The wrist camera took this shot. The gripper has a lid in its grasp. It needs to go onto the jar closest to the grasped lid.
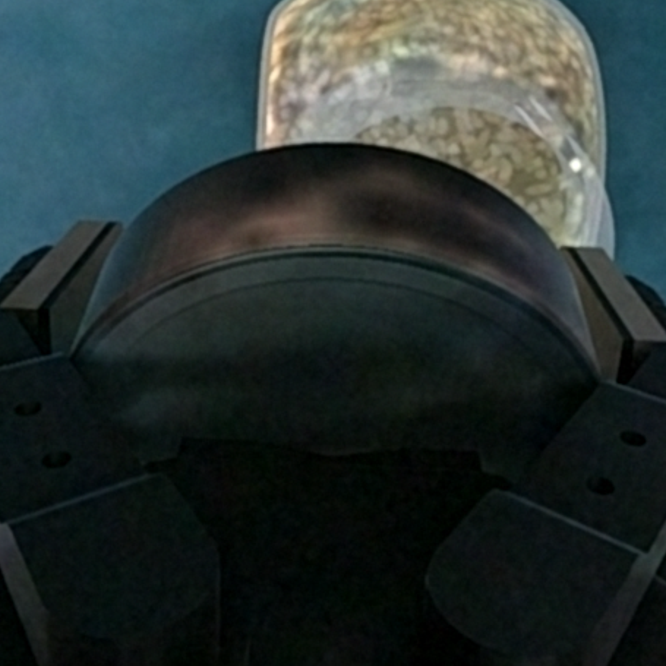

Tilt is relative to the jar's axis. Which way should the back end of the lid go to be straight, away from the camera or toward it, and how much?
Toward the camera, 14 degrees.
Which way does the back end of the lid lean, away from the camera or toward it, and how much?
Away from the camera, 14 degrees.
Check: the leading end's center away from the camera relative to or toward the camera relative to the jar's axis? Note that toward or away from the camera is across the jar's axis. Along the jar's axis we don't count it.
toward
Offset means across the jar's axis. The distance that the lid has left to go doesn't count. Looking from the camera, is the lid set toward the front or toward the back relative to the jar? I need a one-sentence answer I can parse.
It is set toward the front.
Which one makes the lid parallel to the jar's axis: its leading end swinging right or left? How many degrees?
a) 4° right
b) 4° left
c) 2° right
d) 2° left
b
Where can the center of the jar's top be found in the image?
(442, 257)
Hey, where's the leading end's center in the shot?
(337, 345)
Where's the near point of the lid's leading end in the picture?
(292, 140)
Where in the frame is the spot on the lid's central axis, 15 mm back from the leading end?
(334, 431)
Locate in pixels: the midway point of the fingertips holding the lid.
(340, 277)
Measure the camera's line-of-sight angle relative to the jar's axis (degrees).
25°
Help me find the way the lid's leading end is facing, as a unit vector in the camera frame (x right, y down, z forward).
[0.01, -0.55, 0.83]
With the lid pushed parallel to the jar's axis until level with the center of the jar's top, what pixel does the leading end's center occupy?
(338, 246)
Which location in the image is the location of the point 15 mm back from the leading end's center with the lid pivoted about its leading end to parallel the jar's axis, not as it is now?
(337, 407)
